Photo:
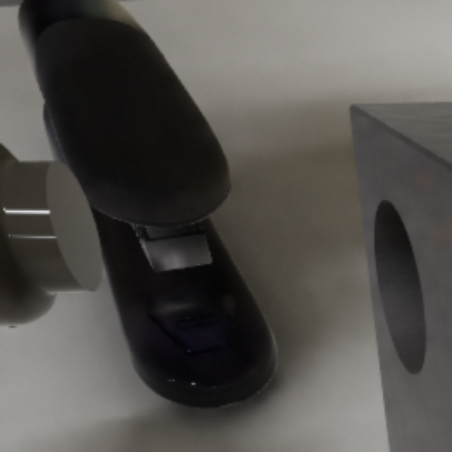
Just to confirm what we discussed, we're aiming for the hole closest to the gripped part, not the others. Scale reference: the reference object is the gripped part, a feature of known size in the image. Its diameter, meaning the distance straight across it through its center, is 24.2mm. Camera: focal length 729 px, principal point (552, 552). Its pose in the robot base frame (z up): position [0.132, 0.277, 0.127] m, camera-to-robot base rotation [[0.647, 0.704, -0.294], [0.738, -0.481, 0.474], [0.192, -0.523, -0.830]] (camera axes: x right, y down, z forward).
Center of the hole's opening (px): (398, 291)
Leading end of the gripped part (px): (76, 228)
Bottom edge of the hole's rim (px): (412, 374)
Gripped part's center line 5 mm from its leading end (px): (35, 229)
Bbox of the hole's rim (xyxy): [374, 199, 425, 375]
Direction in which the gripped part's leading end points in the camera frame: [0.98, -0.11, 0.19]
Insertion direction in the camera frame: [0.90, -0.25, 0.37]
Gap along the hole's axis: 4.01 cm
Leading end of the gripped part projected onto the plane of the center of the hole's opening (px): (371, 205)
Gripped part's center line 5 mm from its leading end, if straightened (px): (33, 231)
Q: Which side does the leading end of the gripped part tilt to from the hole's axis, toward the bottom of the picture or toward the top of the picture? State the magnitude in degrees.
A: Down, 3 degrees
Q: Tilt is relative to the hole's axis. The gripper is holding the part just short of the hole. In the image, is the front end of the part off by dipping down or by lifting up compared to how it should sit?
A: down
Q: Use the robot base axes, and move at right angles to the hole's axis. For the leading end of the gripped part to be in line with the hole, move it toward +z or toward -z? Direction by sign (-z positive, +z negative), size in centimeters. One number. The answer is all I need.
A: 0.51
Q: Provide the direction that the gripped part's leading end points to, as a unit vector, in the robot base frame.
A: [0.50, 0.86, 0.09]
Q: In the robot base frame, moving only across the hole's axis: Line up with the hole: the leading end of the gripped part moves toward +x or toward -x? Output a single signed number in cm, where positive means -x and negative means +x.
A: -1.31
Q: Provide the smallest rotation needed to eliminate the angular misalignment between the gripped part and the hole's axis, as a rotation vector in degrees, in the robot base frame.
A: [-5, 2, 13]
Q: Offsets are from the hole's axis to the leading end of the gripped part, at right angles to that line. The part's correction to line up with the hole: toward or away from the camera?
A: Toward
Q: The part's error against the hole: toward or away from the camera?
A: Away
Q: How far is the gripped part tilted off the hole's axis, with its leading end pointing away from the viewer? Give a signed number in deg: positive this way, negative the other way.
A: -13
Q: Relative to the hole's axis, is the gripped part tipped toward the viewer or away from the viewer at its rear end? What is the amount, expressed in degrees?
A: Away, 13 degrees
